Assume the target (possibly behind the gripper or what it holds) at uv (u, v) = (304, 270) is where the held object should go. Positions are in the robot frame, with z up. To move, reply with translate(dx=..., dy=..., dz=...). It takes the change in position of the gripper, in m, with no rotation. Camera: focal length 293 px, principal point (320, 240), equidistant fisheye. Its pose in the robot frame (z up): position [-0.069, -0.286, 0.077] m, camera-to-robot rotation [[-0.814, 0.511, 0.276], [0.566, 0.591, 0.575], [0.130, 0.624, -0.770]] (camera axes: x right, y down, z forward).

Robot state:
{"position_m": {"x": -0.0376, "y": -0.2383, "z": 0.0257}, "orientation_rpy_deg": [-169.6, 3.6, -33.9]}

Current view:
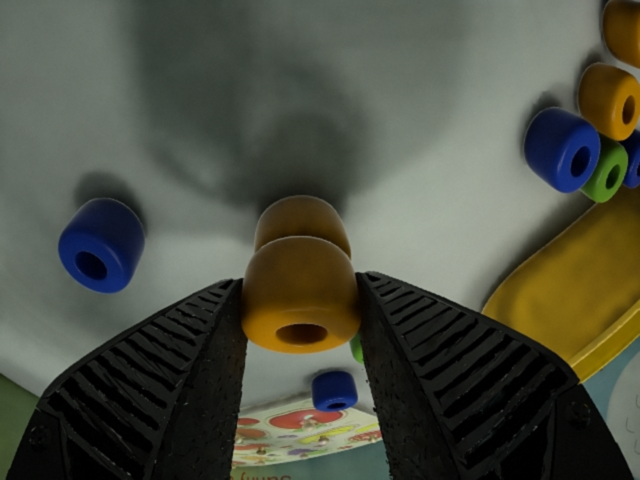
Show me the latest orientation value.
[-169.6, 3.6, -33.9]

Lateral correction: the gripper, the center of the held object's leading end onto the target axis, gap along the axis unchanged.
translate(dx=0.0007, dy=0.0034, dz=0.0000)

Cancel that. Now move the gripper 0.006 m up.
translate(dx=0.0000, dy=0.0000, dz=0.0060)
